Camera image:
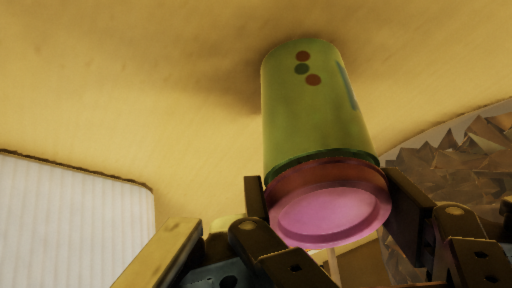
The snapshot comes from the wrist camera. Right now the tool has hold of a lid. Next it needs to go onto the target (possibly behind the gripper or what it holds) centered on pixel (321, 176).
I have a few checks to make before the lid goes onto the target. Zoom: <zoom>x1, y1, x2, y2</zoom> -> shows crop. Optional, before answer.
<zoom>240, 68, 460, 288</zoom>
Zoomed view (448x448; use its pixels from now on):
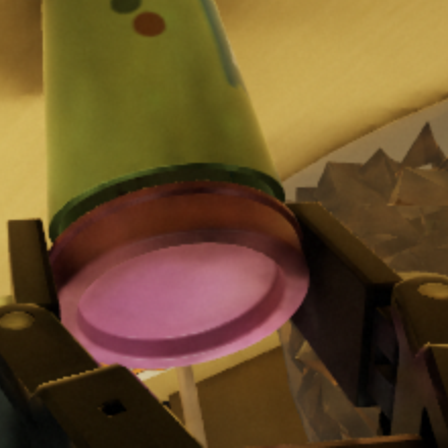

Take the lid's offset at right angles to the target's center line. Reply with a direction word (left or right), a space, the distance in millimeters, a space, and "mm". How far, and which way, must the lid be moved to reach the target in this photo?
right 0.6 mm

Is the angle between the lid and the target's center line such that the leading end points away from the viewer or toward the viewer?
away

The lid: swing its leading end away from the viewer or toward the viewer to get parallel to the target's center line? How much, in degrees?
toward, 12°

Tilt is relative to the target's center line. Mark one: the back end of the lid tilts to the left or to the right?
right

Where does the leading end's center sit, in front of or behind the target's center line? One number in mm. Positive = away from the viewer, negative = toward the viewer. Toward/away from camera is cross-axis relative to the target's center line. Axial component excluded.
3.1
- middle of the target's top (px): (165, 221)
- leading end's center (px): (170, 264)
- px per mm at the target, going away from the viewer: 2.1
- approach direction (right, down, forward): [-0.10, -0.87, 0.49]
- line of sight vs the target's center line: 66°
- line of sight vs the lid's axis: 57°
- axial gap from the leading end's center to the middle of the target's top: 7.5 mm
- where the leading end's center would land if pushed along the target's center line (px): (163, 228)
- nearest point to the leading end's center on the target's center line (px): (172, 258)
